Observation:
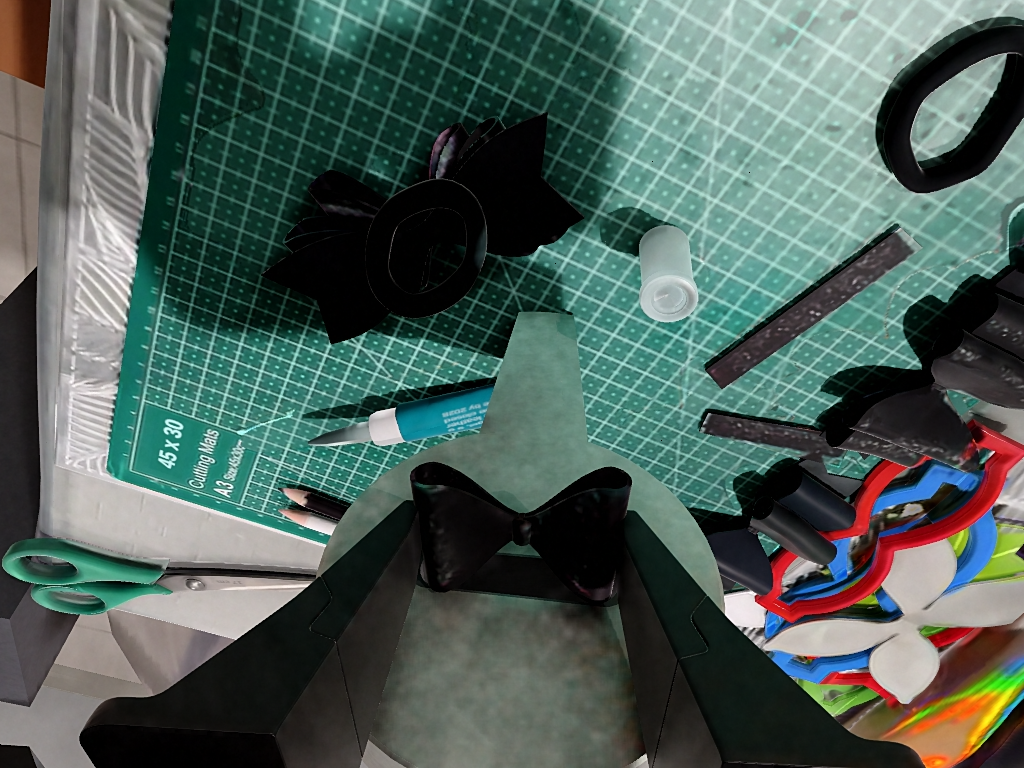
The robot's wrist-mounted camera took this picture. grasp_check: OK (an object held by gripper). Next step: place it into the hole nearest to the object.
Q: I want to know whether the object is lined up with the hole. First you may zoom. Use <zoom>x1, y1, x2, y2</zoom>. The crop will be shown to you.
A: <zoom>280, 340, 690, 750</zoom>
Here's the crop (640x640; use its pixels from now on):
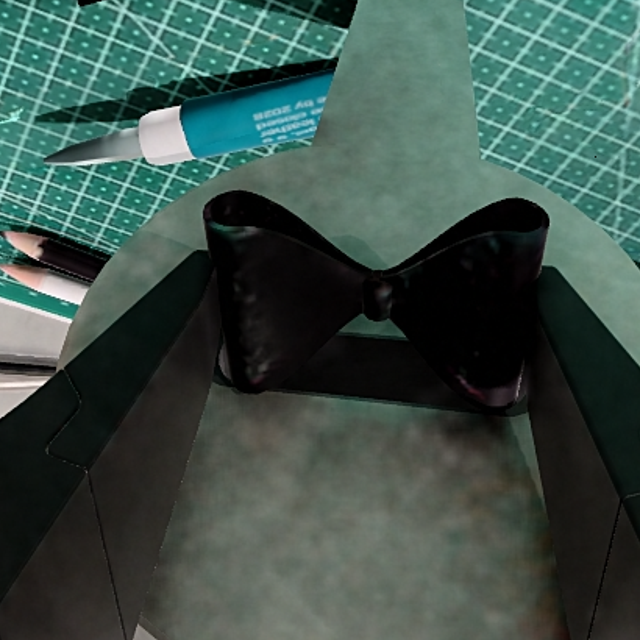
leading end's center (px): x=371, y=385
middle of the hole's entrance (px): x=372, y=368
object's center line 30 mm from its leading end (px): x=375, y=232
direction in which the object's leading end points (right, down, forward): [-0.01, 0.86, 0.51]
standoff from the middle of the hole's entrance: 1.3 mm
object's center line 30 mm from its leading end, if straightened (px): x=374, y=266
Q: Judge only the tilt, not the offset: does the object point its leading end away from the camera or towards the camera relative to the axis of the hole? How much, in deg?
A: towards, 12.2 deg
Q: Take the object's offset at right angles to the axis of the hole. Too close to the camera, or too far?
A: Too close.
